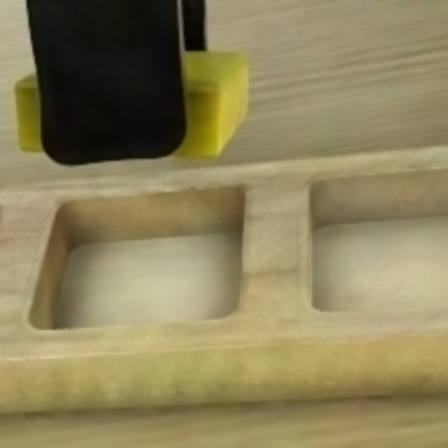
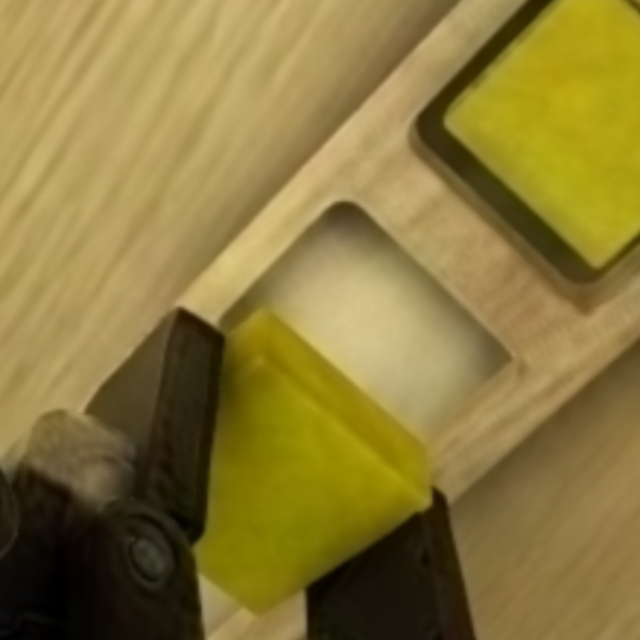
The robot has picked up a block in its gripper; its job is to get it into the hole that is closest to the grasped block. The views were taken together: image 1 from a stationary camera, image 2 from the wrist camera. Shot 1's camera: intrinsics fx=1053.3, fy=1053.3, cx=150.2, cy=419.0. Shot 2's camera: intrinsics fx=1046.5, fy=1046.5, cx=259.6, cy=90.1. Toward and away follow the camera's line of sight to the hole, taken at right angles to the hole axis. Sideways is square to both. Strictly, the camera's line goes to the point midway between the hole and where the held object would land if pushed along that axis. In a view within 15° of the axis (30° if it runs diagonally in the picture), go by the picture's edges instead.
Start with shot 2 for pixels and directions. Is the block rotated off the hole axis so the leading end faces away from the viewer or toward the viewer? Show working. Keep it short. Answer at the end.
Leading end at (263, 437)
10 mm back along its center line: (259, 493)
If it were straight, that would be at (244, 471)
The difference has a component of 14.7 px away from the viewer
At about 7.22 px/mm, that's 14.7 / 7.22 = 2.0 mm
Its rear end leans asin(2.0 / 10) = 12° that way, so its leading end points toward the viewer
=> Toward

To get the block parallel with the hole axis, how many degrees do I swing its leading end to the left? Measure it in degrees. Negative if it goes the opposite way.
-17

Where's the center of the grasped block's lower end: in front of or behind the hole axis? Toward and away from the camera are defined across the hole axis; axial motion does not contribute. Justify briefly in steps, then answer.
Shot 2: leading end at (263, 437), hole at (351, 360)
Shot 1: leading end at (139, 133), hole at (140, 253)
Let g be the gap along the axis, d the offset away from shot 2's camera, and s the offset to the right in shot 2
s ≈ -6.3 mm
In shot 2 it looks 14.2 mm out along the axis: 0.39 g + 0.92 d + 0.04 s = 14.2
In shot 1 it looks 19.1 mm out along the axis: 0.79 g + 0.04 d + 0.61 s = 19.1
Solving: g = 28.9 mm, d = 3.5 mm
=> Behind

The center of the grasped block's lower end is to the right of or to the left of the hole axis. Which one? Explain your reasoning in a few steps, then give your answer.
Leading end at (263, 437), hole at (351, 360)
Gap along the axis ≈ 28.7 mm
Pushed straight in, it lands at (306, 360)
Its miss has a component of 40.1 px to the left
Scale that way ≈ 6.34 px/mm
Offset = 40.1 / 6.34 = 6.3 mm
=> Left

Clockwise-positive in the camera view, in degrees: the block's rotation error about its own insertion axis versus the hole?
6°
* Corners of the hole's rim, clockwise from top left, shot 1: (58, 198), (246, 183), (238, 318), (24, 330)
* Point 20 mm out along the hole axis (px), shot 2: (328, 411)
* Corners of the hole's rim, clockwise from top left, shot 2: (344, 190), (530, 372), (358, 525), (186, 350)
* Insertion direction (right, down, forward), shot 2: [0.24, -0.11, 0.96]
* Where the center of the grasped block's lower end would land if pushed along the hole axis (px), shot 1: (166, 268)

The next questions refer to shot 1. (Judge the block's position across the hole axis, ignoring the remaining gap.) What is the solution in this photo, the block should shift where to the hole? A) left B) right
A

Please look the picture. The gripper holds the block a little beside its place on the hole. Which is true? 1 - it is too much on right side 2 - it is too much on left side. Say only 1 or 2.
1
